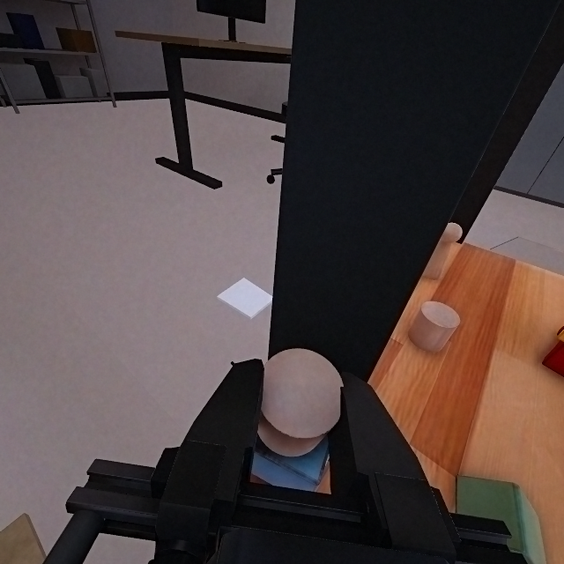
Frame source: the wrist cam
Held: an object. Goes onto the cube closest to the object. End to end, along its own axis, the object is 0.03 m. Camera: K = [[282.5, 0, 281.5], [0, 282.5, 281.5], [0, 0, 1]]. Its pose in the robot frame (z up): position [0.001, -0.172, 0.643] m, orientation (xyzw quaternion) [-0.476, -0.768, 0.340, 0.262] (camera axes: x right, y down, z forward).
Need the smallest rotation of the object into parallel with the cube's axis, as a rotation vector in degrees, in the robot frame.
[5, -9, 0]

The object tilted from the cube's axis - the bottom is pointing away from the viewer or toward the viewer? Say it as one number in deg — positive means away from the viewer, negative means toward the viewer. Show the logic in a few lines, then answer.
Bottom at (290,415)
20 mm back along its center line: (297,398)
If it were straight, that would be at (295,389)
The difference has a component of 8.4 px toward the viewer
At about 2.58 px/mm, that's 8.4 / 2.58 = 3.3 mm
Its upper end leans asin(3.3 / 20) = 9° that way, so its bottom points away from the viewer
Final answer: 9

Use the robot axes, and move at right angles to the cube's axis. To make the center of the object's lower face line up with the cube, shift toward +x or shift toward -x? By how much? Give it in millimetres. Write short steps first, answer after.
Move to the right ≈ 4.1 mm, along [-0.16, 0.99, 0.00]
Move away from the viewer ≈ -0.4 mm, along [-0.99, -0.16, 0.00]
x: 4.1 × -0.16 + -0.4 × -0.99 = -0.3 mm
Final answer: 0.3 mm -x

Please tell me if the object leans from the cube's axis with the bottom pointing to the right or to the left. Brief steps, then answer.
Bottom at (290,415)
20 mm back along its center line: (297,398)
If it were straight, that would be at (295,389)
The difference has a component of 3.6 px to the right
At about 2.82 px/mm, that's 3.6 / 2.82 = 1.3 mm
Its upper end leans asin(1.3 / 20) = 4° that way, so its bottom points to the left
Final answer: left

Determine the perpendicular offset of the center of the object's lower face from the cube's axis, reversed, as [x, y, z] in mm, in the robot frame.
[-0.2, 4.1, 0.0]

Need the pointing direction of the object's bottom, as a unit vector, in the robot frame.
[-0.15, -0.09, -0.98]
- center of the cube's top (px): (297,430)
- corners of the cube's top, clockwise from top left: (279,386), (340,414), (319,486), (248,448)
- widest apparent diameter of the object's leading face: 77 px
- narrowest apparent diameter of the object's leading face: 71 px
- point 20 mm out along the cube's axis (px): (302,407)
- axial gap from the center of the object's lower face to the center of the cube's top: 10.3 mm
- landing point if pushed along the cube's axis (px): (288,426)
